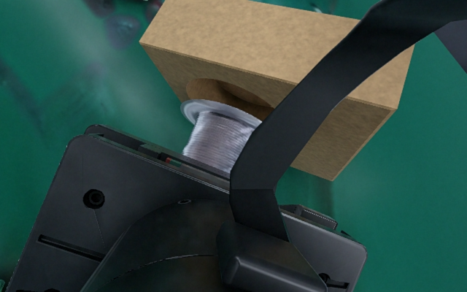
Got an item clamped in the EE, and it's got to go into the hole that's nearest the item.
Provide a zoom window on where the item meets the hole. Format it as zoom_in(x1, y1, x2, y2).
zoom_in(140, 30, 310, 200)
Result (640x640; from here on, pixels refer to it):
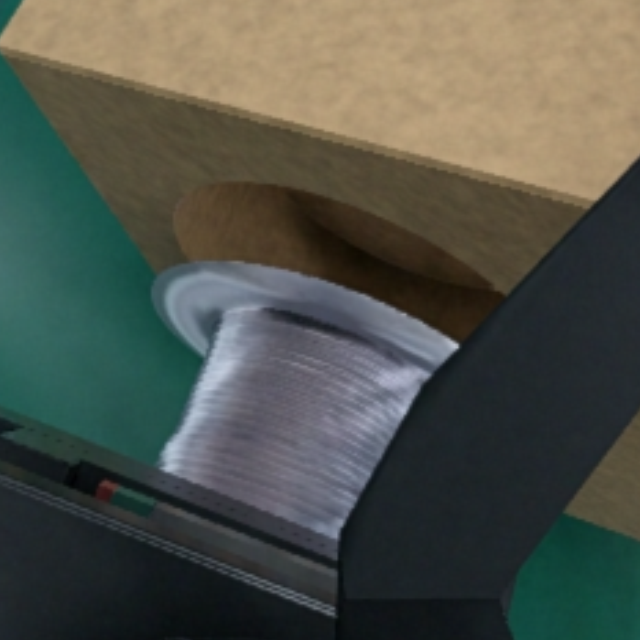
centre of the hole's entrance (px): (355, 307)
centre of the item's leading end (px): (330, 360)
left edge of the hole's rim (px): (172, 220)
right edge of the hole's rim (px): (535, 393)
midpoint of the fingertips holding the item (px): (223, 632)
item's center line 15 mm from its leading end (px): (300, 435)
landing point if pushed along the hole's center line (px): (345, 327)
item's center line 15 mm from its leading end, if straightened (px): (295, 434)
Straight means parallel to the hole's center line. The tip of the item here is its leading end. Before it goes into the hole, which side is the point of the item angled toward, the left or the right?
It's angled toward the left.
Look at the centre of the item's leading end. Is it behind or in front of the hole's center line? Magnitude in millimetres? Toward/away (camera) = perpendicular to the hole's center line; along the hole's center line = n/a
10.5 mm behind
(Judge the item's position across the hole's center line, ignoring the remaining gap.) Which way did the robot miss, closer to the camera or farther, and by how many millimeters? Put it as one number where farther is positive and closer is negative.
+10.5 mm
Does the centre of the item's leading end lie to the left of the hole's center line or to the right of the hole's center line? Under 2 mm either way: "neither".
neither
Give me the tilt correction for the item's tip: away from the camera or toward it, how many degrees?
Toward the camera, 1.6°
